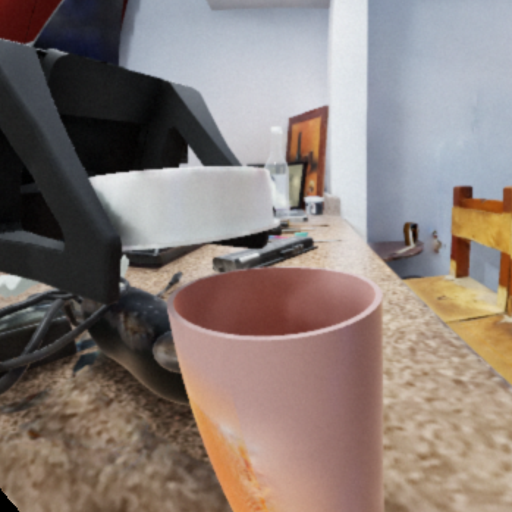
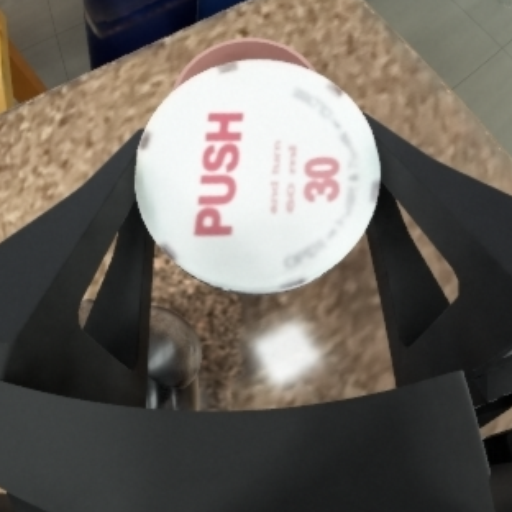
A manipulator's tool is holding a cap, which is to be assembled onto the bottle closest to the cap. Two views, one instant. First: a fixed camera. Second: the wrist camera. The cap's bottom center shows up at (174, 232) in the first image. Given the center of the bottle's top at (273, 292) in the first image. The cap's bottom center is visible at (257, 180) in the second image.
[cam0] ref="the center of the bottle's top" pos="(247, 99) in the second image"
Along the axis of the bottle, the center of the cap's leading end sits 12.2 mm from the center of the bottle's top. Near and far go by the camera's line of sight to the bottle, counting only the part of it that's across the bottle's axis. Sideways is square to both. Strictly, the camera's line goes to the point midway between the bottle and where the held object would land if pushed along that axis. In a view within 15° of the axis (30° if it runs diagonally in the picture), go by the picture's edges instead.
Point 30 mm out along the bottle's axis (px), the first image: (268, 160)
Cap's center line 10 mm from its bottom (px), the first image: (170, 195)
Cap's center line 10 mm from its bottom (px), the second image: (257, 170)
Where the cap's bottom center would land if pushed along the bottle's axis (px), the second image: (258, 193)
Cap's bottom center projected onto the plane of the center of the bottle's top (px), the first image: (178, 276)

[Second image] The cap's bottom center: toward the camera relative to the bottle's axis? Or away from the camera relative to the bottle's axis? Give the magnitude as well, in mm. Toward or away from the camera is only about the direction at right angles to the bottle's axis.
Toward, 31 mm

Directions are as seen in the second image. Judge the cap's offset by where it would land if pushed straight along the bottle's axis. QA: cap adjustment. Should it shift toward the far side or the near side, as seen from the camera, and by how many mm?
Far side, 31 mm

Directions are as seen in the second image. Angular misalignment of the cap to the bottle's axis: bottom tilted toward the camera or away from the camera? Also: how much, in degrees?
Away, 4°

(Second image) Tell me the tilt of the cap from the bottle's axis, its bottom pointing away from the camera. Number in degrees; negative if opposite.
4
